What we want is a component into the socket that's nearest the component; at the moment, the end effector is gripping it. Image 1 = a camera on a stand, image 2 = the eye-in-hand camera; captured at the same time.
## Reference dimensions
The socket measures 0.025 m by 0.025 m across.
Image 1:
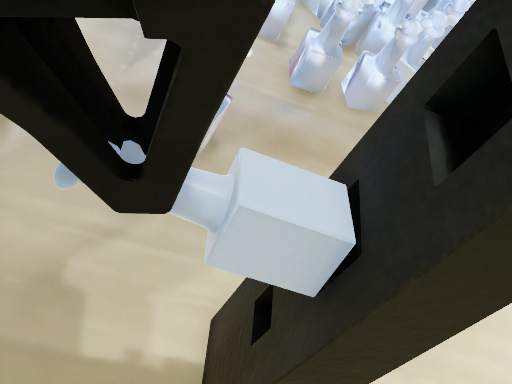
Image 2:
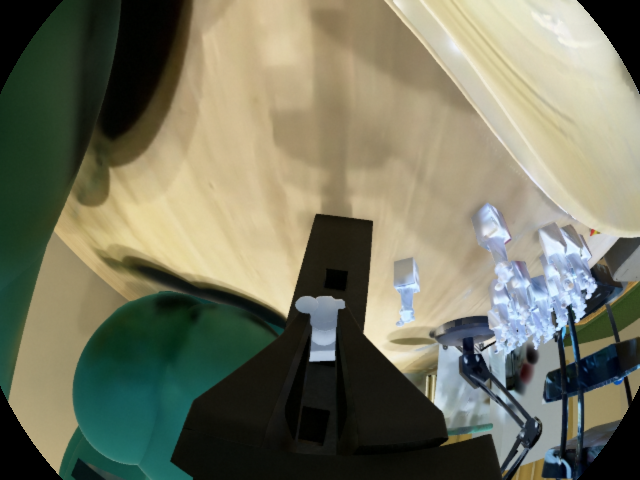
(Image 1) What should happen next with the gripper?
Turn the component 13 degrees clockwise, as seen from its tail end. Shift the component 1.4 mm toward the top of the picture and 1.5 mm toward the viewer. Then slide it straight in.
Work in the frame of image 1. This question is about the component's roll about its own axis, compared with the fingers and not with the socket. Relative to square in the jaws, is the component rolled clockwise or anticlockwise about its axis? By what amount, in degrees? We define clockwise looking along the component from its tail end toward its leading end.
Anticlockwise, 6 degrees
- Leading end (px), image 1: (331, 240)
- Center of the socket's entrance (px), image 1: (337, 237)
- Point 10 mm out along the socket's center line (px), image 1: (305, 227)
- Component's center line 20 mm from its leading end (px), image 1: (266, 219)
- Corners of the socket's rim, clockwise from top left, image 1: (358, 177), (361, 254), (316, 295), (317, 223)
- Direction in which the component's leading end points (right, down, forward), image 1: [0.92, 0.32, 0.24]
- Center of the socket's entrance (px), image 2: (322, 347)
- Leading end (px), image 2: (323, 344)
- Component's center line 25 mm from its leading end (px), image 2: (323, 334)
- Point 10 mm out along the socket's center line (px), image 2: (322, 343)
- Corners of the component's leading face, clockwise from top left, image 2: (305, 328), (339, 326), (342, 360), (305, 361)
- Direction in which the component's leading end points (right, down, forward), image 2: [0.00, 0.61, 0.79]
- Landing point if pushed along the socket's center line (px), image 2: (323, 344)
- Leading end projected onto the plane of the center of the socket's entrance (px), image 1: (333, 241)
